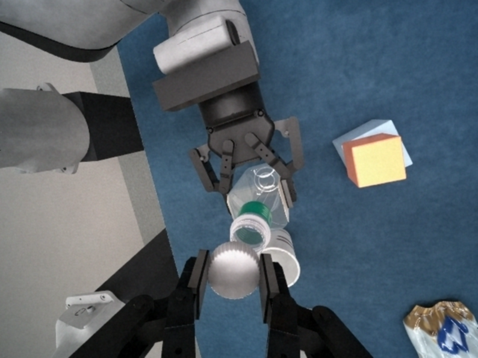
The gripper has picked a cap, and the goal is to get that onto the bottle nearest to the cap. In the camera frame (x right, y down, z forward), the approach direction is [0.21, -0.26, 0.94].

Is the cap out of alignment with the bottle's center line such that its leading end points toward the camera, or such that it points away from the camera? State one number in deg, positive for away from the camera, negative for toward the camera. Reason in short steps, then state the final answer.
If it were straight, the cap would be seen about 39° from end-on
It's seen about 30° from end-on
Its rear end leans 39 - 30 = 9° toward the camera, so its leading end points away from the camera
So: 9
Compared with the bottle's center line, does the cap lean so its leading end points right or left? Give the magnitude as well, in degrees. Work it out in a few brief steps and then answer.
Leading end at (234, 264)
10 mm back along its center line: (234, 272)
If it were straight, that would be at (230, 273)
The difference has a component of 2.6 px right
At about 1.49 px/mm, that's 2.6 / 1.49 = 1.7 mm
Its rear end leans asin(1.7 / 10) = 10° that way, so its leading end points left
So: left, 10 deg
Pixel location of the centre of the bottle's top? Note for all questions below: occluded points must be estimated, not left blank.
(247, 241)
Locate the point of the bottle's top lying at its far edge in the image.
(242, 256)
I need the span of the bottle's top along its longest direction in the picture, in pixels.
36 px
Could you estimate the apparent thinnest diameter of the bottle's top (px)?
30 px
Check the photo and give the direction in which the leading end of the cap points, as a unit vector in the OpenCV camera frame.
[-0.01, -0.16, 0.99]
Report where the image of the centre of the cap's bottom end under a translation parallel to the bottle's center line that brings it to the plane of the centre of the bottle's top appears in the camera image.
(242, 241)
